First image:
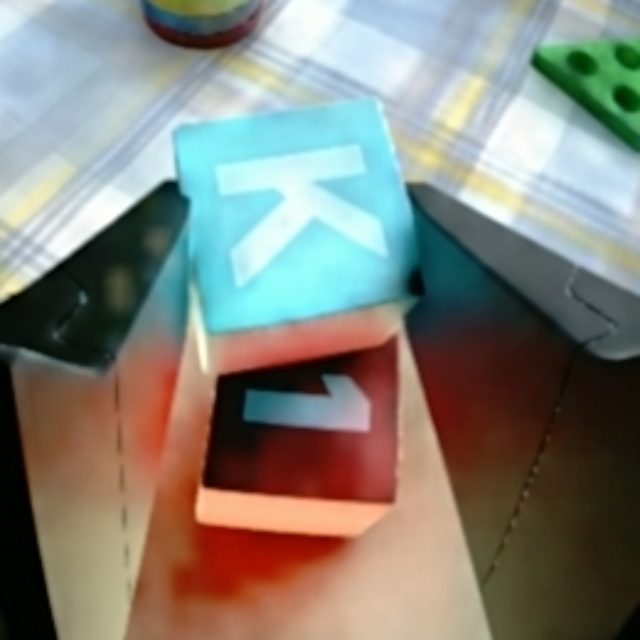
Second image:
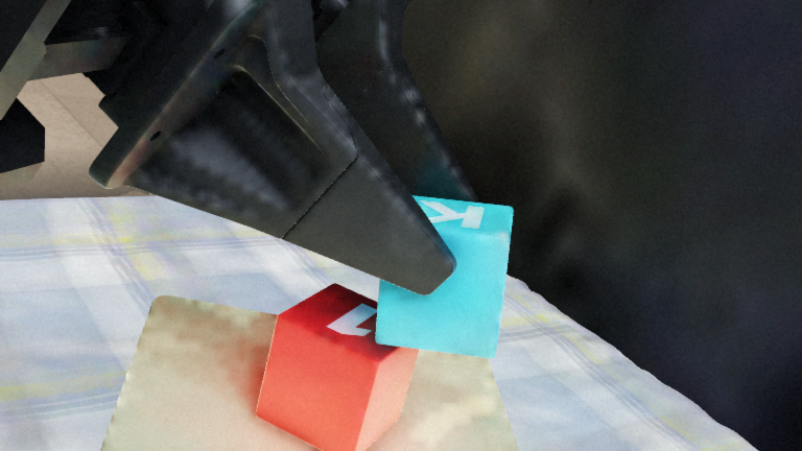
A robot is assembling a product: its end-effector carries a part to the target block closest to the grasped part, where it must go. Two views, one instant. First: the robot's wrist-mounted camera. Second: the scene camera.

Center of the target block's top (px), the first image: (307, 408)
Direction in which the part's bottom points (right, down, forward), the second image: [-0.07, 0.95, 0.29]
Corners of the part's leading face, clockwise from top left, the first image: (177, 207), (344, 182), (384, 344), (203, 377)
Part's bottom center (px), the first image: (278, 276)
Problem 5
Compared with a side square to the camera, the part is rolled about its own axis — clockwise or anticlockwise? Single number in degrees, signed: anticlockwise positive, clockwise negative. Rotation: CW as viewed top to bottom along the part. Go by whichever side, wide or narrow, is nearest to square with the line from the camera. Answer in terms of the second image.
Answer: -5
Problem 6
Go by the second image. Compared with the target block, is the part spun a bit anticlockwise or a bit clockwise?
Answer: anticlockwise
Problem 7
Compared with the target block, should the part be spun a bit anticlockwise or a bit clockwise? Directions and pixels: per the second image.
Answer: clockwise
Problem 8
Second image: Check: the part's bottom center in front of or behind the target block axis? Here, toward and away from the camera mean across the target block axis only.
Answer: In front
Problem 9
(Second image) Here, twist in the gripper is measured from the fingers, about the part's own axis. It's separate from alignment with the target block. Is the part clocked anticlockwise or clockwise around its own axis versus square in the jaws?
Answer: Anticlockwise
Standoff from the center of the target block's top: 4 mm
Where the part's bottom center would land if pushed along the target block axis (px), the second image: (437, 343)
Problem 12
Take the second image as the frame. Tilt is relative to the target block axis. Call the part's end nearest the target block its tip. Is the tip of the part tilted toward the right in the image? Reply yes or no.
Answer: yes
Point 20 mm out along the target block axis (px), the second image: (372, 248)
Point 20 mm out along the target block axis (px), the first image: (327, 362)
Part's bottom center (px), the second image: (441, 329)
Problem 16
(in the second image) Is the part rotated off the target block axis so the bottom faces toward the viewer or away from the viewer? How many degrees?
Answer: Toward, 3°
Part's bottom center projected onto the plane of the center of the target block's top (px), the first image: (276, 287)
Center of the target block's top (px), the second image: (354, 318)
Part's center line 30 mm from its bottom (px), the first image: (299, 207)
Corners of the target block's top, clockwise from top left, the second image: (275, 314), (333, 280), (428, 323), (378, 363)
